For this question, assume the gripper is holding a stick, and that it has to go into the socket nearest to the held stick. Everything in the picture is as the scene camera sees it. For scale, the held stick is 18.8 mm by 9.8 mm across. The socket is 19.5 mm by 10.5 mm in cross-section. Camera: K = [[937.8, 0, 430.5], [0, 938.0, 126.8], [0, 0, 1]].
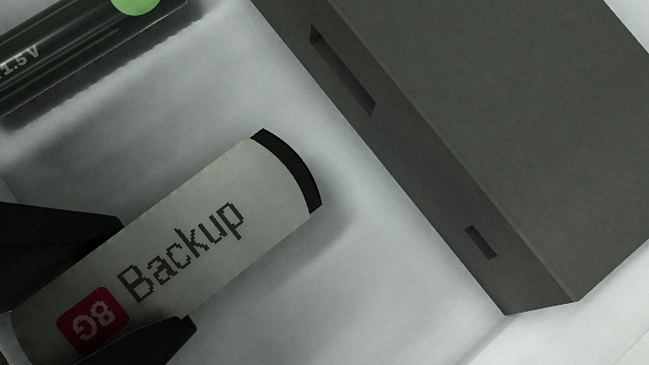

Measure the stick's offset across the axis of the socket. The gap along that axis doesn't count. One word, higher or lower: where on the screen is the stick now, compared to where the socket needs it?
lower
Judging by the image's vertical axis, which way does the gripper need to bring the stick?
Up
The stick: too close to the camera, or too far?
Too far
